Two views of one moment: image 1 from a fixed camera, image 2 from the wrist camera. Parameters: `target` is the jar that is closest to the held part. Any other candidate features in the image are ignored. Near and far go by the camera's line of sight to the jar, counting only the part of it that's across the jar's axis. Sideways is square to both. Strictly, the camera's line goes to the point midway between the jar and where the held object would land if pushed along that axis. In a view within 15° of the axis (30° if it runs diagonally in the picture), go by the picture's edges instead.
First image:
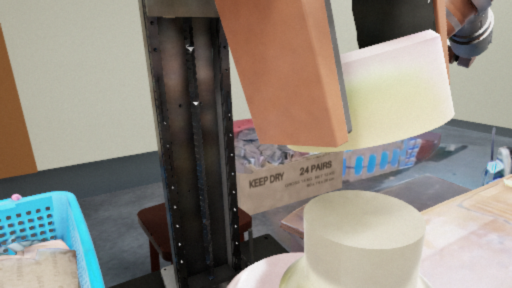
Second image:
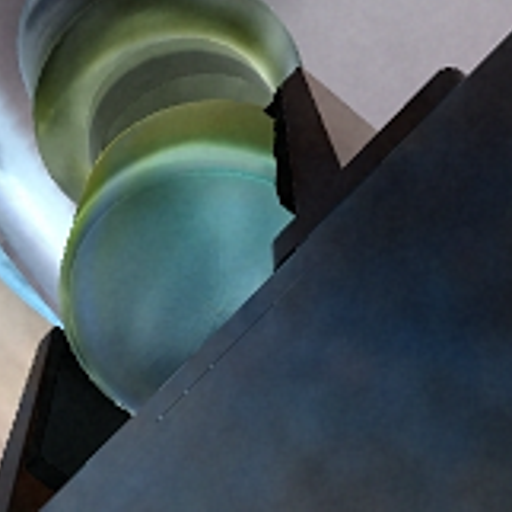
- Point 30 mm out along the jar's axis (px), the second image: (234, 250)
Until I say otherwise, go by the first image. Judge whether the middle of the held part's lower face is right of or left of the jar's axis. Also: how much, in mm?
Left, 1.7 mm
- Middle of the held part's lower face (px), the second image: (226, 240)
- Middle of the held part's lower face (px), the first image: (362, 126)
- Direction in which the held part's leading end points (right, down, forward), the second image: [0.02, -0.28, 0.96]
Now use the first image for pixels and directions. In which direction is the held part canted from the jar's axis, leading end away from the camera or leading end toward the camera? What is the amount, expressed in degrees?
0 degrees
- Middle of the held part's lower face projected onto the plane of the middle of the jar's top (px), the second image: (192, 163)
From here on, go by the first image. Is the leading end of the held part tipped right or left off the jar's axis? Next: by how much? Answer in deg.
Right, 15 degrees
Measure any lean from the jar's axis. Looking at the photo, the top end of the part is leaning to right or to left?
left
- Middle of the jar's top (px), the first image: (361, 214)
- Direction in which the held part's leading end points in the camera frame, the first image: [0.27, 0.94, 0.19]
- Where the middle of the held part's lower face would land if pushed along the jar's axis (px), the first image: (356, 211)
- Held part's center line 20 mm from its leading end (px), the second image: (220, 299)
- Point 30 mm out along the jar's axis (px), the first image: (368, 126)
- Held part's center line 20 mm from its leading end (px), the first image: (349, 62)
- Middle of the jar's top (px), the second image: (200, 172)
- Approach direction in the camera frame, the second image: [-0.22, -0.33, 0.92]
